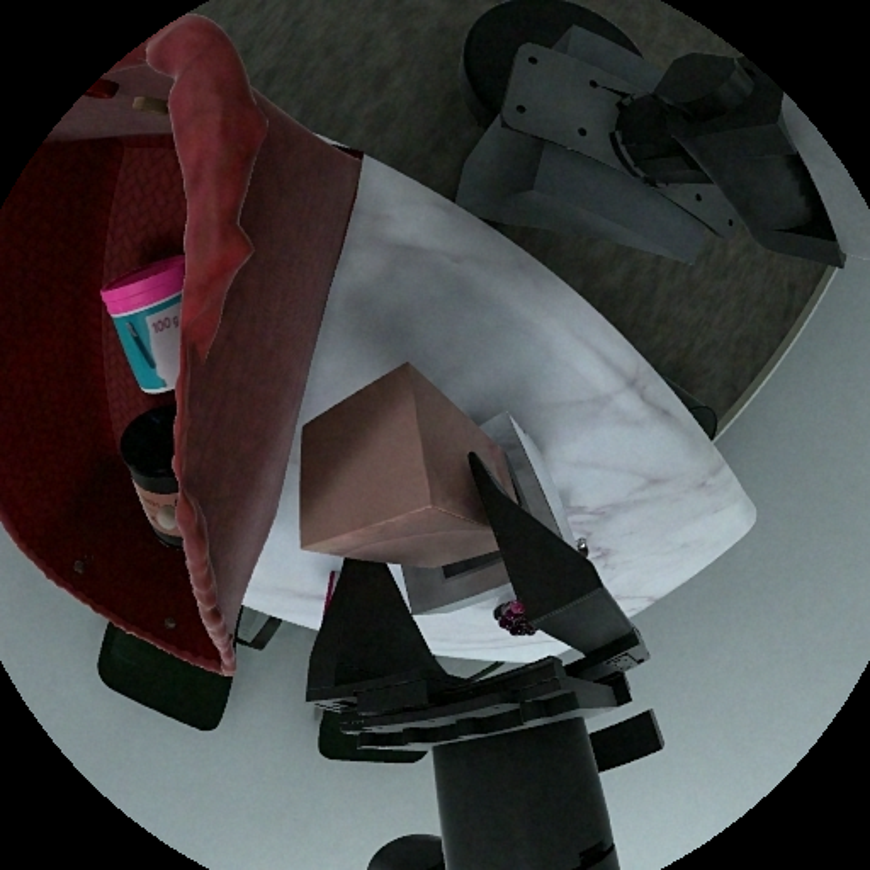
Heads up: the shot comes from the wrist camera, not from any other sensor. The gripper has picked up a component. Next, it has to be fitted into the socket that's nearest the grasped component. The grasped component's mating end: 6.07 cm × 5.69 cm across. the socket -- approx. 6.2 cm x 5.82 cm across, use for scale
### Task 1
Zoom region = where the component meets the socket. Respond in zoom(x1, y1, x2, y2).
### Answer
zoom(290, 380, 580, 670)
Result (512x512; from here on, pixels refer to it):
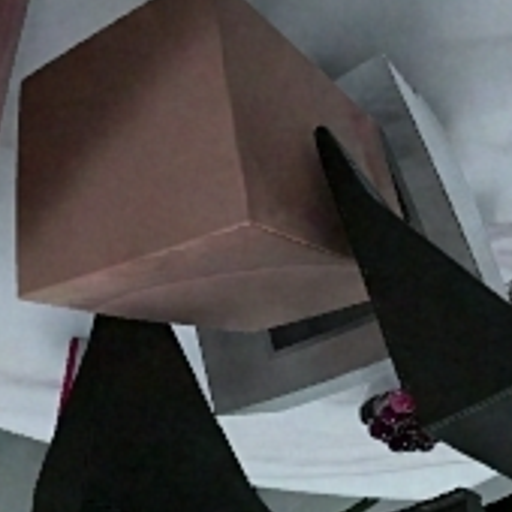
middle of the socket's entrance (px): (327, 244)
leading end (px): (314, 229)
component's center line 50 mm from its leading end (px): (232, 194)
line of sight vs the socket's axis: 28°
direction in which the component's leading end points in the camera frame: [0.51, 0.37, 0.77]
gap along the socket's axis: 0.0118 m
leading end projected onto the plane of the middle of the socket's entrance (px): (329, 236)

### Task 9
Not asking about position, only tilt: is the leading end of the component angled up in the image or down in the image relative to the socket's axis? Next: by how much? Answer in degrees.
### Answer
up, 1°

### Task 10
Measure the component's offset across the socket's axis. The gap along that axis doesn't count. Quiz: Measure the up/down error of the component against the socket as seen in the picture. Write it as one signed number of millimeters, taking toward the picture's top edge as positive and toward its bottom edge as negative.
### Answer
+2.9 mm

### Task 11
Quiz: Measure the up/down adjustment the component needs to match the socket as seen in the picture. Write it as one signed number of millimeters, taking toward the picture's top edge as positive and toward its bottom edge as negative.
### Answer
-2.9 mm

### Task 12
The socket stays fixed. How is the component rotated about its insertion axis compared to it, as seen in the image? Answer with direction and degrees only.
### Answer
clockwise 6 degrees

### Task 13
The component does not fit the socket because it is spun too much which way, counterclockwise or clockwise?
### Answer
clockwise
